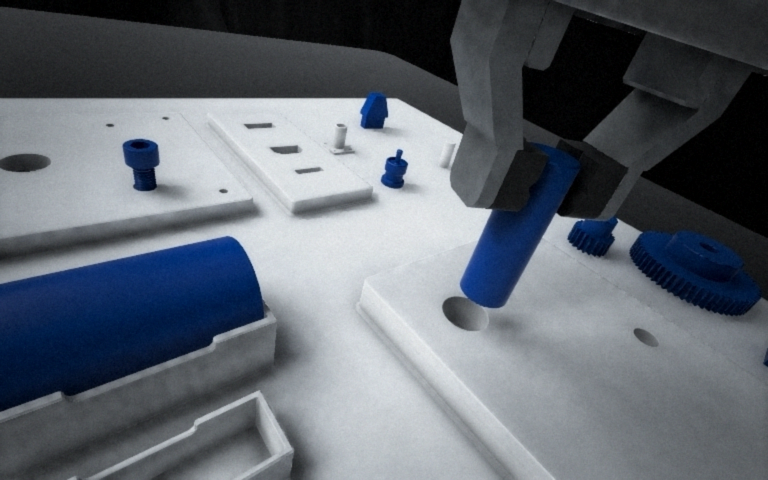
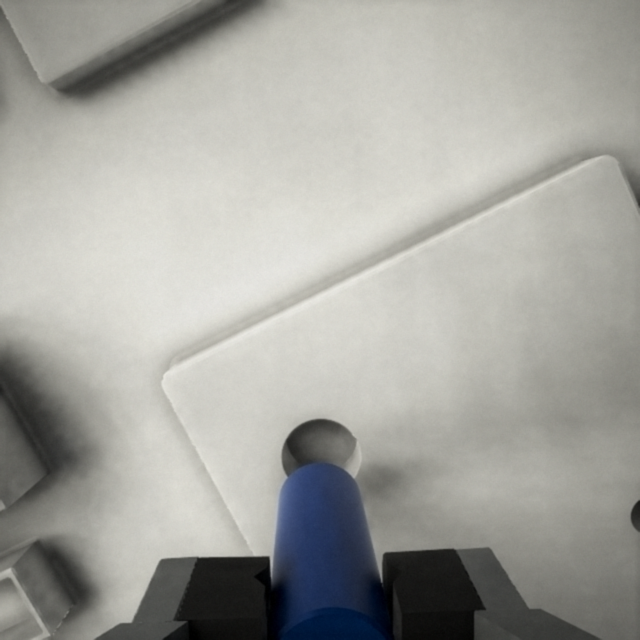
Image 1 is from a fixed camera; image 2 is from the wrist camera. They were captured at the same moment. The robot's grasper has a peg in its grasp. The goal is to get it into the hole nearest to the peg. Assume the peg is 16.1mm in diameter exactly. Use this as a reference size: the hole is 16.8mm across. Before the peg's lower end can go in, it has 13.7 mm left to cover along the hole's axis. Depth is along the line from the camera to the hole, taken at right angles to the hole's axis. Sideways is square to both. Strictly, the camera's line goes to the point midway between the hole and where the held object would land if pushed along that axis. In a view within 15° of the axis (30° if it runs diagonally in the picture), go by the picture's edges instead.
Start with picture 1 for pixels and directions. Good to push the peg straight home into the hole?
Not yet. Move the peg 2.3 mm left and 3.2 mm farther from the camera. Then guide it straight in.
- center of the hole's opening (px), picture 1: (465, 312)
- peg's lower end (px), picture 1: (482, 292)
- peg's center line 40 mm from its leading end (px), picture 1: (536, 184)
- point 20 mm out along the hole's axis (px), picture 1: (485, 269)
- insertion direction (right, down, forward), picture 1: [-0.21, 0.81, 0.55]
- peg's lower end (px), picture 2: (320, 501)
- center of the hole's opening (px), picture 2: (321, 457)
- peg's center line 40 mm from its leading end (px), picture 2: (328, 627)
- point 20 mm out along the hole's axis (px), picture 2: (320, 496)
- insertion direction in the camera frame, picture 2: [0.01, -0.14, 0.99]
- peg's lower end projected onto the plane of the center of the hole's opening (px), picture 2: (320, 474)
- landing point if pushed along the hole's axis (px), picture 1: (469, 320)
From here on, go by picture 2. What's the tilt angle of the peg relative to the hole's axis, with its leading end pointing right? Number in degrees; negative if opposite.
-2
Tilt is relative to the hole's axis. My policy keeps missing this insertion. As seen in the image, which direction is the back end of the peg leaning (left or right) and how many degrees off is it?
Right, 2 degrees
